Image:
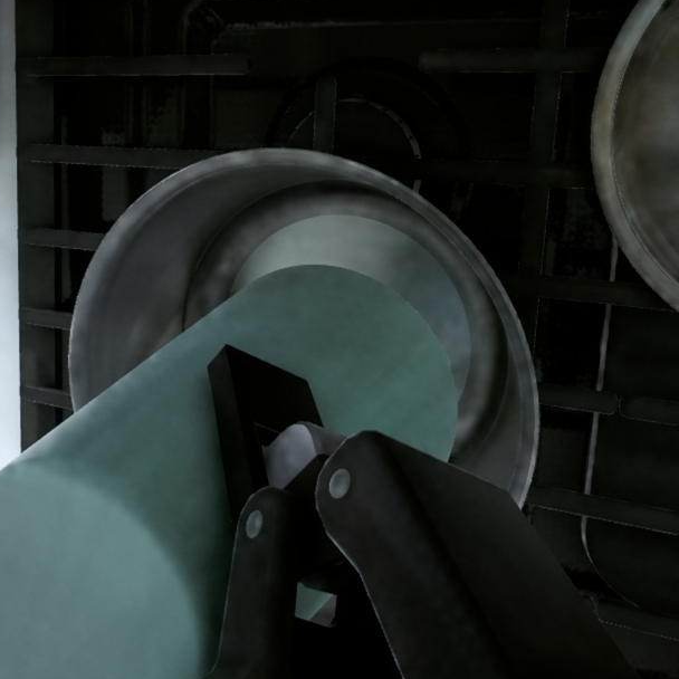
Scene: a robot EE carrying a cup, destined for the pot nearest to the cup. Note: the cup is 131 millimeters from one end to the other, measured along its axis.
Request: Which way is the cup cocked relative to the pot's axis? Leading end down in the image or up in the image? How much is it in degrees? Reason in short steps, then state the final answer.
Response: Leading end at (320, 396)
50 mm back along its center line: (260, 450)
If it were straight, that would be at (266, 454)
The difference has a component of 2.8 px up in the image
At about 3.53 px/mm, that's 2.8 / 3.53 = 0.8 mm
Its tail end leans asin(0.8 / 50) = 1° that way, so its leading end points down in the image
So: Down, 1°
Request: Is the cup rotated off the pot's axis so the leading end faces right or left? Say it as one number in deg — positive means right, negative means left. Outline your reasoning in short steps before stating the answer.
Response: Leading end at (320, 396)
50 mm back along its center line: (260, 450)
If it were straight, that would be at (266, 454)
The difference has a component of 5.6 px left
At about 3.51 px/mm, that's 5.6 / 3.51 = 1.6 mm
Its tail end leans asin(1.6 / 50) = 2° that way, so its leading end points right
So: 2
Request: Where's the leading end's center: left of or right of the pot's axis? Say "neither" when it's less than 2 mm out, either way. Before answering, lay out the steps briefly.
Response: Leading end at (320, 396), pot at (272, 396)
Gap along the axis ≈ 32.1 mm
Pushed straight in, it lands at (346, 370)
Its miss has a component of 74.1 px right
Scale that way ≈ 2.51 px/mm
Offset = 74.1 / 2.51 = 29.5 mm
So: Right
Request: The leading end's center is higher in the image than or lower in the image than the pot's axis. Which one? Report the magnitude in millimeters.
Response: Higher, 13.9 mm
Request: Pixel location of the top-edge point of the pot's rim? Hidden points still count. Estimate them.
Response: (273, 154)
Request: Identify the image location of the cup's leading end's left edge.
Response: (201, 379)
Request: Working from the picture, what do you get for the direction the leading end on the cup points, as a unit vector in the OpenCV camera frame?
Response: [0.41, -0.12, 0.90]
